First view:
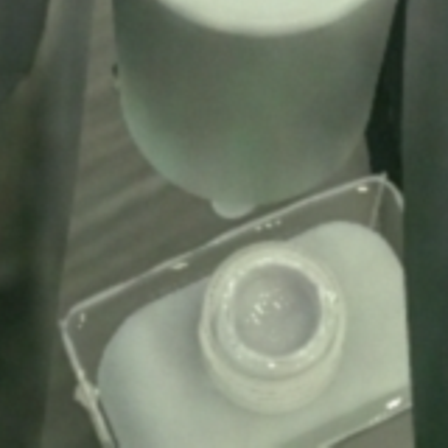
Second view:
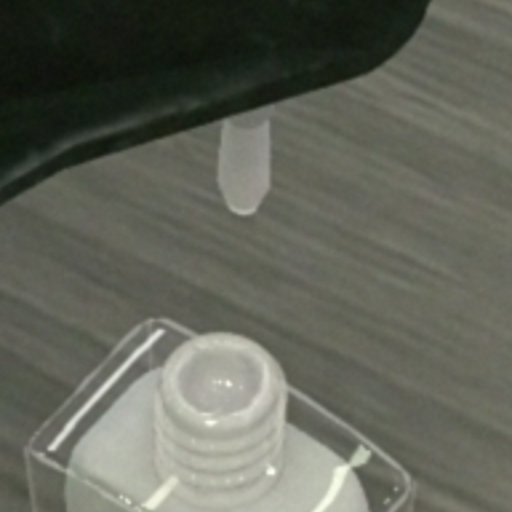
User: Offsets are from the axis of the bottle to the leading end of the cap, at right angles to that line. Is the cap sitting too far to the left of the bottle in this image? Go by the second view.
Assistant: No
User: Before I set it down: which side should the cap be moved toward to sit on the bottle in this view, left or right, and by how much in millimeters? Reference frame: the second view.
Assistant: Left, 2 millimeters
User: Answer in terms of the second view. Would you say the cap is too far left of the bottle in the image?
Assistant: No
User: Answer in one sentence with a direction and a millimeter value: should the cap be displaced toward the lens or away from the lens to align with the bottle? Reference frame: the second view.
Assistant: It should be displaced 4 mm toward the lens.
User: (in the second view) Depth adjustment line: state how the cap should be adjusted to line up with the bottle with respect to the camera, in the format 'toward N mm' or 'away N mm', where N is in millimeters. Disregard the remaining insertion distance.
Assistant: toward 4 mm
